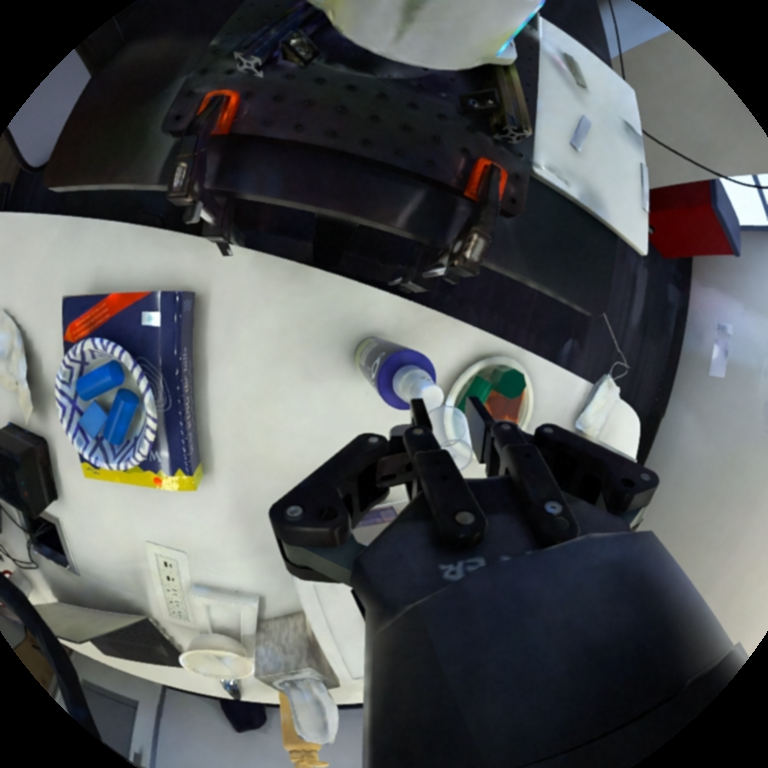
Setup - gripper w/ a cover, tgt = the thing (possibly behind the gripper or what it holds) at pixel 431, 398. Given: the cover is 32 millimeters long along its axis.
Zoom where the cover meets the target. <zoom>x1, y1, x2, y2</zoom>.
<zoom>380, 350, 530, 500</zoom>
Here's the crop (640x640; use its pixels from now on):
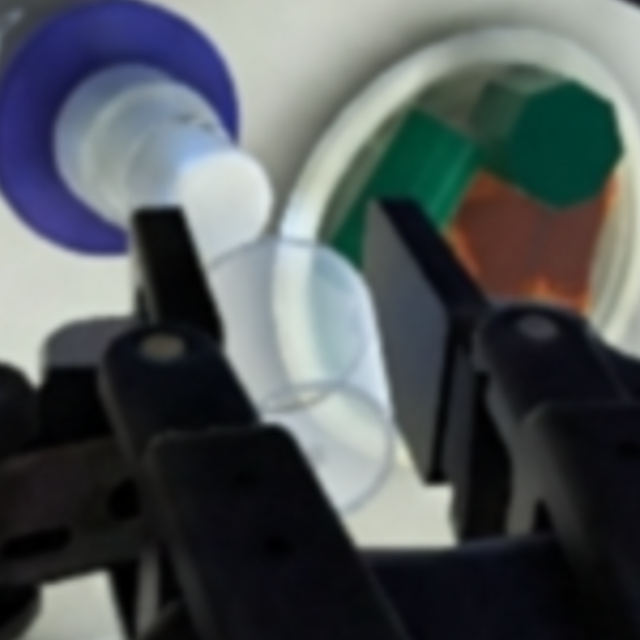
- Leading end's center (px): (274, 327)
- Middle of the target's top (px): (221, 206)
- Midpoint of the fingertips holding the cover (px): (269, 268)
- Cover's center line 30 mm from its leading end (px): (312, 450)
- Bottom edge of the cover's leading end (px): (266, 413)
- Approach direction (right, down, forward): [-0.23, -0.23, 0.94]
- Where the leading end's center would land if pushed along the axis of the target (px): (179, 243)
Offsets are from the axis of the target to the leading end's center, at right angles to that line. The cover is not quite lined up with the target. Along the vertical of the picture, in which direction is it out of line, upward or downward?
Downward
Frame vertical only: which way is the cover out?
Toward the bottom
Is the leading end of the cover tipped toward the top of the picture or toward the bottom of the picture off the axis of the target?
Up
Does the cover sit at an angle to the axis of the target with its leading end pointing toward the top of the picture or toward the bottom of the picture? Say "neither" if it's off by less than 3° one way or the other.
Up
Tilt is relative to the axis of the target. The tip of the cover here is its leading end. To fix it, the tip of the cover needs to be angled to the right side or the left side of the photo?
It needs to be angled to the left side.
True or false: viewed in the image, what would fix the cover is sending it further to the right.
True
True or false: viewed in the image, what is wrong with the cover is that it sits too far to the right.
False
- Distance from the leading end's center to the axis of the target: 9 mm
